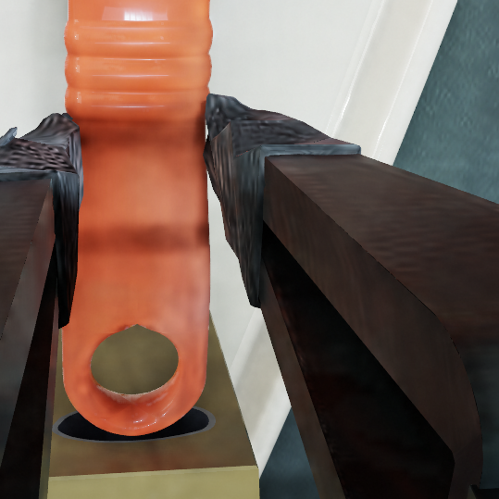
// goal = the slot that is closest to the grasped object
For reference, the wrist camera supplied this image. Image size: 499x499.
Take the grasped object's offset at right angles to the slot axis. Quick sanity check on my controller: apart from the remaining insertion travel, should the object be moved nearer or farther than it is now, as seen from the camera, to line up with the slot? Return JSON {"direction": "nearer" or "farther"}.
{"direction": "farther"}

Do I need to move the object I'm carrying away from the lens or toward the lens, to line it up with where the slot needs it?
I need to move it away from the lens.

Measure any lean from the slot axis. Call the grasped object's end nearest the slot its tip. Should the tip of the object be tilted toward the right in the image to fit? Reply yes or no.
yes

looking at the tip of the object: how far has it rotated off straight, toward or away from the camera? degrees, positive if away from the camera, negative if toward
+9°

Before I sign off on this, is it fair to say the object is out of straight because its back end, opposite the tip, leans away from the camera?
No

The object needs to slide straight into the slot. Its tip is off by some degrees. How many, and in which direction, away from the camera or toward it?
9 degrees, away from the camera.
